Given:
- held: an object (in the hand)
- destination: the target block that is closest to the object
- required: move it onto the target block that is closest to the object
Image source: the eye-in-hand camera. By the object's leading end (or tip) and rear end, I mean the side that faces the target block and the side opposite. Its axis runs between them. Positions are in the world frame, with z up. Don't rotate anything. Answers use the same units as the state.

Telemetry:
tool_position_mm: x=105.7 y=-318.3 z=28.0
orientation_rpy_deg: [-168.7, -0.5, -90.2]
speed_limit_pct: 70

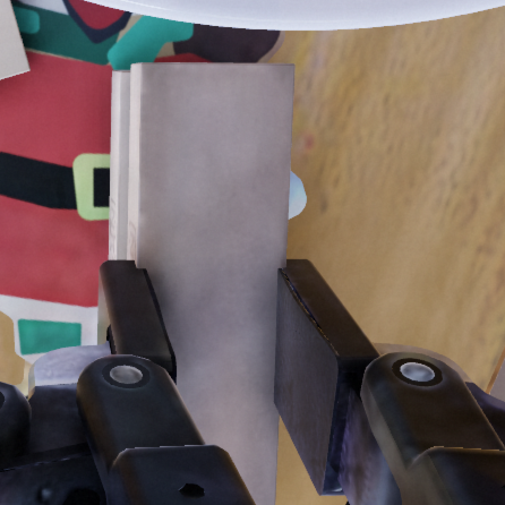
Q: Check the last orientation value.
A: [-168.7, -0.5, -90.2]
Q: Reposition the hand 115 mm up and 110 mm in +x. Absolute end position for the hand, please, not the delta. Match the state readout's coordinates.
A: x=215.7 y=-318.3 z=143.0
